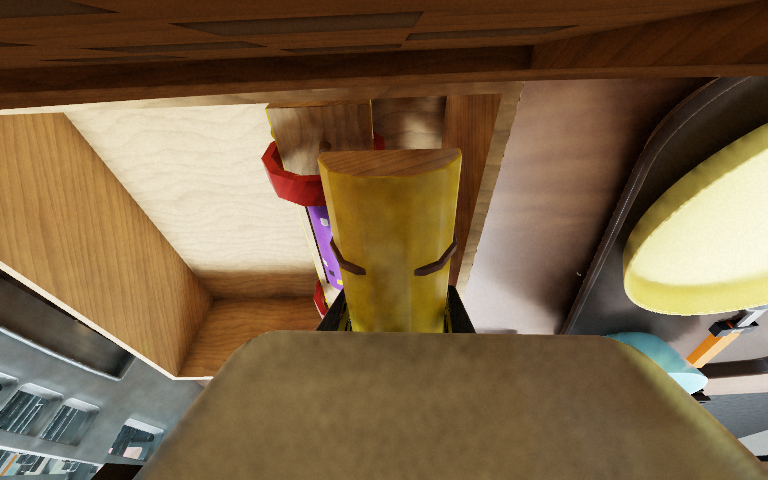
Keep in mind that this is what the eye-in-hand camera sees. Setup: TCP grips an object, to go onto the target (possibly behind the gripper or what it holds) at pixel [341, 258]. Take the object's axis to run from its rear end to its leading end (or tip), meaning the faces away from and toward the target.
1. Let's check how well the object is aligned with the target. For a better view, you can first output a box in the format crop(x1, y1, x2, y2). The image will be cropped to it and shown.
crop(140, 120, 480, 460)
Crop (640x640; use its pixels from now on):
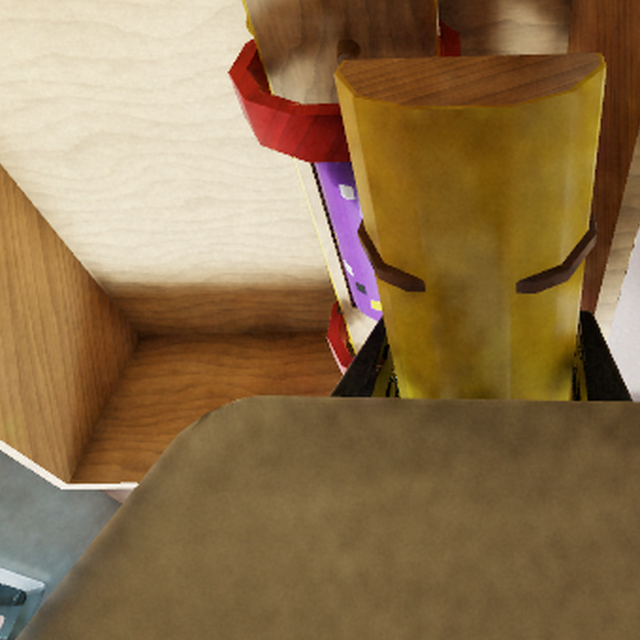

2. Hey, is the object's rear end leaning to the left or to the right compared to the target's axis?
left

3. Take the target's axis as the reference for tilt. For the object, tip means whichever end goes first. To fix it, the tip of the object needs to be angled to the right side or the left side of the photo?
It needs to be angled to the left side.

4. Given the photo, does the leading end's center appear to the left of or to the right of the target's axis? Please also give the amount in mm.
right, 28.4 mm

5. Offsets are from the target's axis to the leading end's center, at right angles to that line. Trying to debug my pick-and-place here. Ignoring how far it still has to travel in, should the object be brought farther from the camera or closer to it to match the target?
Farther

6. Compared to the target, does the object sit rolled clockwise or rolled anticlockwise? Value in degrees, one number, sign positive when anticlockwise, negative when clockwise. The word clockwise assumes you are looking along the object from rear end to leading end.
+1

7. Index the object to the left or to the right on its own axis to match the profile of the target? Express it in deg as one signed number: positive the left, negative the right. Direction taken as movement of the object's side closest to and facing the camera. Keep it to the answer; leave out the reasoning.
-1

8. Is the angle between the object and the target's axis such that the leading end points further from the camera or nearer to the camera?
further

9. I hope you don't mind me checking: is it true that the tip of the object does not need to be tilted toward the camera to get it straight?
No
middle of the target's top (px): (379, 261)
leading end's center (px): (482, 358)
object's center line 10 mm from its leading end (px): (481, 392)
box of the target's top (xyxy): [344, 177, 408, 324]
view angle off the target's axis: 49°
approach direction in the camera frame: [-0.01, -0.70, 0.71]
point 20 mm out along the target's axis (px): (372, 318)
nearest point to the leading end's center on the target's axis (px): (367, 360)
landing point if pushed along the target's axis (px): (478, 260)
